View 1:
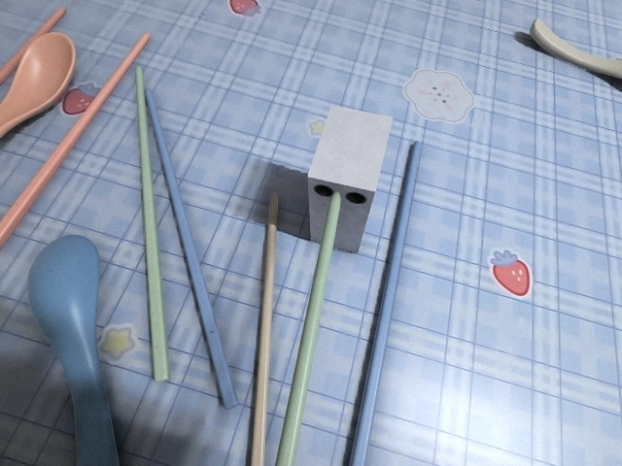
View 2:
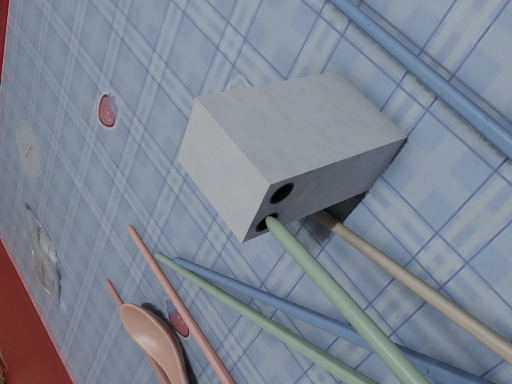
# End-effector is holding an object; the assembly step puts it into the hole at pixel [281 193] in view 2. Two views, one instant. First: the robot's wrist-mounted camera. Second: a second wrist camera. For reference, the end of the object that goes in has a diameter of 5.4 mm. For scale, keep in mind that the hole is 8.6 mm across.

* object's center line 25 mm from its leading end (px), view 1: (327, 240)

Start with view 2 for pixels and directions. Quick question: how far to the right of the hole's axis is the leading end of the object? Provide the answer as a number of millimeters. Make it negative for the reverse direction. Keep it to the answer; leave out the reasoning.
-9.0

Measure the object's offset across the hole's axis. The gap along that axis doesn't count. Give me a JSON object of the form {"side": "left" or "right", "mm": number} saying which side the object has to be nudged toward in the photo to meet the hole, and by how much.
{"side": "right", "mm": 9.0}
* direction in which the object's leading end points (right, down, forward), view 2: [-0.59, -0.65, 0.48]
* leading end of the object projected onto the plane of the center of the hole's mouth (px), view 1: (337, 189)
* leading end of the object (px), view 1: (337, 191)
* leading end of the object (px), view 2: (266, 217)
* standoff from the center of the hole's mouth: 1.5 mm

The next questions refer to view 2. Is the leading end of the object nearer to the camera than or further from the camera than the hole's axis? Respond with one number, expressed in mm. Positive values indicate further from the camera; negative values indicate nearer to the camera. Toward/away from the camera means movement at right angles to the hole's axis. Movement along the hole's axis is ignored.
3.9

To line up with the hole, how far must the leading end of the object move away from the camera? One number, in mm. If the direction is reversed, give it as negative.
-3.9
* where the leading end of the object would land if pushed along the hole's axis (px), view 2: (264, 214)
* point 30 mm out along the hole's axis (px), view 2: (339, 260)

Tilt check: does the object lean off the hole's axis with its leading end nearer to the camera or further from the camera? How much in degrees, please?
3.6° further

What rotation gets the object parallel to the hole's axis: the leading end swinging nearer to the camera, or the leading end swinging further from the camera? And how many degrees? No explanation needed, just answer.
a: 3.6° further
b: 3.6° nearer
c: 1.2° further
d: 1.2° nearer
b
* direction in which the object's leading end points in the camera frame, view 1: [0.19, -0.89, 0.42]
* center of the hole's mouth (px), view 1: (355, 198)

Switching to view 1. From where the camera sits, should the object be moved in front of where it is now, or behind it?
behind

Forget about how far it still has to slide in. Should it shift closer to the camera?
No
